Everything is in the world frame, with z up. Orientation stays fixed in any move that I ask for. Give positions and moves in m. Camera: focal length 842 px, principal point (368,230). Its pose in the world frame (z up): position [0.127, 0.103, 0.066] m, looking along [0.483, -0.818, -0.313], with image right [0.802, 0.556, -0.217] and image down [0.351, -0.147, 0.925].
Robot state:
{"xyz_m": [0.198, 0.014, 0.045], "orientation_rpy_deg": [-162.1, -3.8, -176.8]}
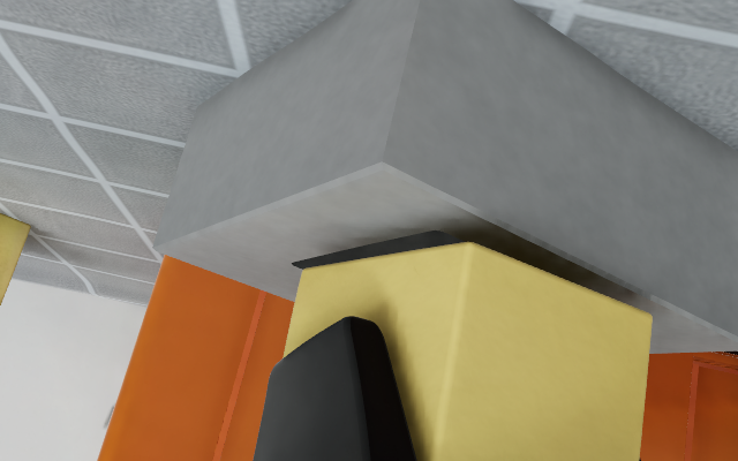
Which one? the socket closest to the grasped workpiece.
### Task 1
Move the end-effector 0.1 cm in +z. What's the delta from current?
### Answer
[0.000, 0.000, 0.001]
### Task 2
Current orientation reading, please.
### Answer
[-162.1, -3.8, -176.8]
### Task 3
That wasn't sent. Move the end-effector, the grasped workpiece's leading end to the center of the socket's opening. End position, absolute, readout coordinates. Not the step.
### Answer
[0.207, -0.002, 0.041]
